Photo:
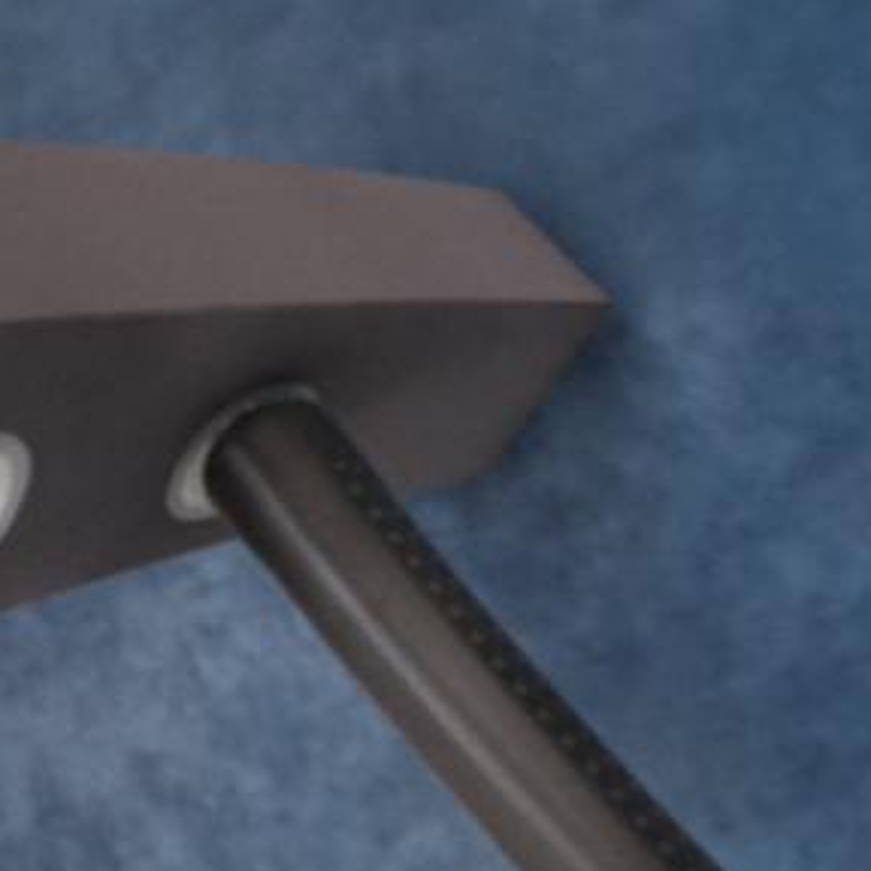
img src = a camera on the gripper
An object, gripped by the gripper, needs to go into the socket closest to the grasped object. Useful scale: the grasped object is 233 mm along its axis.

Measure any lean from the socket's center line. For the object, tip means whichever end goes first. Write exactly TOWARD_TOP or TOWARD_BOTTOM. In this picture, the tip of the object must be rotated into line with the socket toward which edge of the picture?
TOWARD_BOTTOM
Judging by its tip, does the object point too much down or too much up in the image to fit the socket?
up
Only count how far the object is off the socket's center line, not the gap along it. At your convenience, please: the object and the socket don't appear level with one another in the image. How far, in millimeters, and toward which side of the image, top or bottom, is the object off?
Toward the top, 2.8 mm
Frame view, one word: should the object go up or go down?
down
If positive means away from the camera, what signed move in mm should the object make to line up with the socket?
+8.9 mm
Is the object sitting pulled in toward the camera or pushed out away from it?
Pulled in toward the camera, 8.9 mm.
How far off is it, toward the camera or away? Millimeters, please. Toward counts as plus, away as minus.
+8.9 mm
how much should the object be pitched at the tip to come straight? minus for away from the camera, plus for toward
+5°
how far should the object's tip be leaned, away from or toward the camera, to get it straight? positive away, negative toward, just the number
-5°
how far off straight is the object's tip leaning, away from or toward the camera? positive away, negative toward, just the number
+5°
